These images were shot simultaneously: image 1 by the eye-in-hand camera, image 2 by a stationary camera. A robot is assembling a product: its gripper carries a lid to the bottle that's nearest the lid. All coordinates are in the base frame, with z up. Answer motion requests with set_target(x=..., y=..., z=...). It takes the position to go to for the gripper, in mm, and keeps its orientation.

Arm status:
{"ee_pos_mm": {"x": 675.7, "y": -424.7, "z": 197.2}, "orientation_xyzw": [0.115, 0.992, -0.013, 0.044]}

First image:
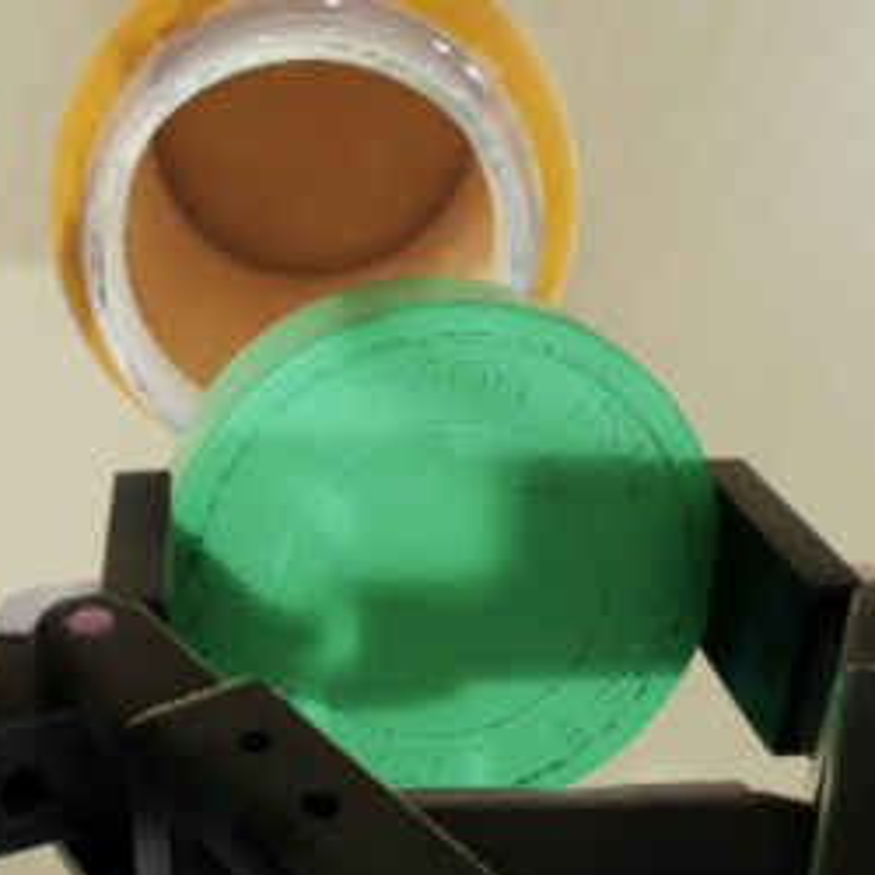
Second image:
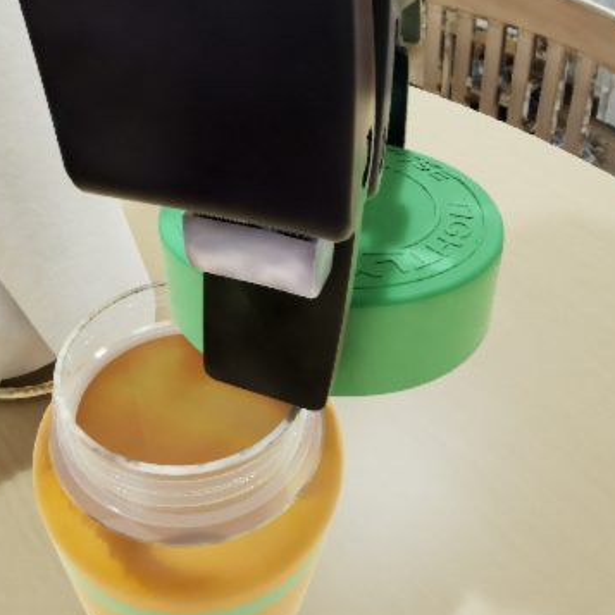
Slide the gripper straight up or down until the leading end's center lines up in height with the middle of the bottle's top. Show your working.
Now at {"x": 675.7, "y": -424.7, "z": 197.2}
Move by {"x": 0.0, "y": 0.0, "z": -21.0}
x: 675.7 + 0.0 = 675.7
y: -424.7 + 0.0 = -424.7
z: 197.2 - 21.0 = 176.2
Answer: set_target(x=675.7, y=-424.7, z=176.2)
